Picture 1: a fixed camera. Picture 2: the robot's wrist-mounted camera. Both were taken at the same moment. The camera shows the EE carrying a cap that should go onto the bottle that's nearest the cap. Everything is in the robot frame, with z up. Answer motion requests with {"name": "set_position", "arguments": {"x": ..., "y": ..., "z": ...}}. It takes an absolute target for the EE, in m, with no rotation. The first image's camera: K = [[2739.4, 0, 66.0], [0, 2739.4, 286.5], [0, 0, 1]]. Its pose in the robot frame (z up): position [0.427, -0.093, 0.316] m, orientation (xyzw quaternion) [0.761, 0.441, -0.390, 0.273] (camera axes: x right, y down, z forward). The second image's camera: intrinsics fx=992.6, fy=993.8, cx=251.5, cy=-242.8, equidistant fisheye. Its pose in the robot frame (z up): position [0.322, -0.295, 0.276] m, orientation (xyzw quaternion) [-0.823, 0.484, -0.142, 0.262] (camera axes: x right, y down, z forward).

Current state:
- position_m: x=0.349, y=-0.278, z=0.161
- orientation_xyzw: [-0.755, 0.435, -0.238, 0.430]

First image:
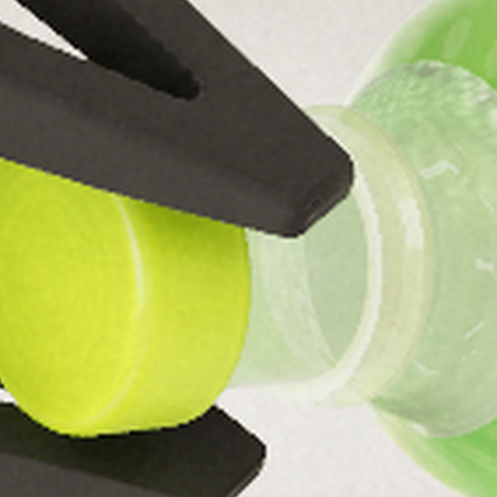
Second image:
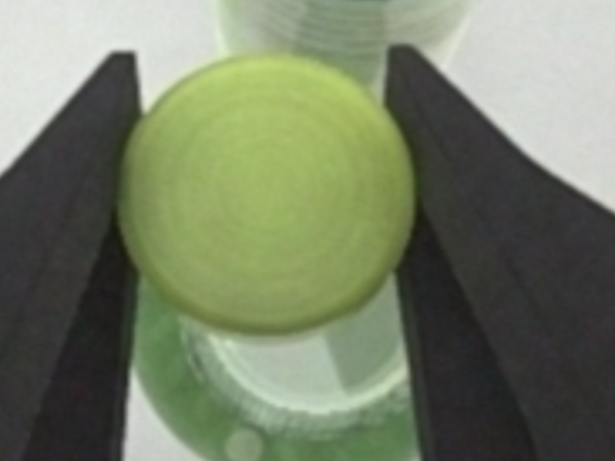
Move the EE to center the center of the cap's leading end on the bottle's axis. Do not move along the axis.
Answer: {"name": "set_position", "arguments": {"x": 0.344, "y": -0.288, "z": 0.161}}
